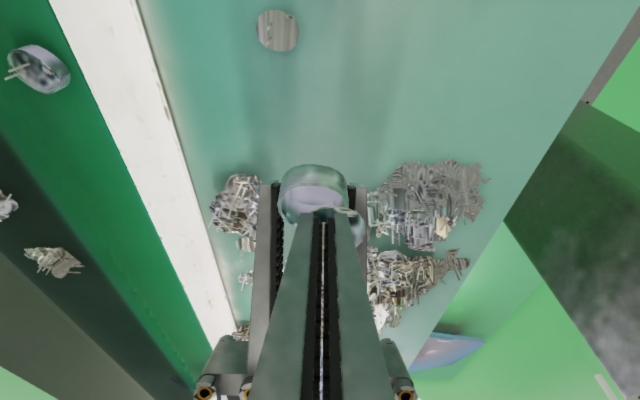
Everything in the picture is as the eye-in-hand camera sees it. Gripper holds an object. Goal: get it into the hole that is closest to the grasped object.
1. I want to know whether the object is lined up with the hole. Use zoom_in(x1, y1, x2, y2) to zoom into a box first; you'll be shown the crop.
zoom_in(250, 130, 430, 310)
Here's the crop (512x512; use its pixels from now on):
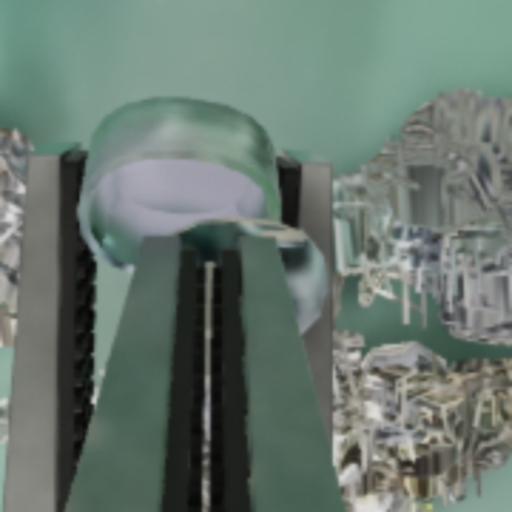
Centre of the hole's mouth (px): [178, 220]
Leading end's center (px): [236, 282]
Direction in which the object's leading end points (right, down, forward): [0.02, -0.45, 0.89]
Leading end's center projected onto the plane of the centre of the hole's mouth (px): [235, 256]
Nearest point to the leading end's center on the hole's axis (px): [178, 246]
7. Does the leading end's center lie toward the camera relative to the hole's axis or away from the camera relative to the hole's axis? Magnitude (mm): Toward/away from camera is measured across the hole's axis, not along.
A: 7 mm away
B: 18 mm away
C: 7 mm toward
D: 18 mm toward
A
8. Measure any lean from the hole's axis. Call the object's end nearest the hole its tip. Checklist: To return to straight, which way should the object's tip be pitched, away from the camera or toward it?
The tip should be pitched 13° toward the camera.
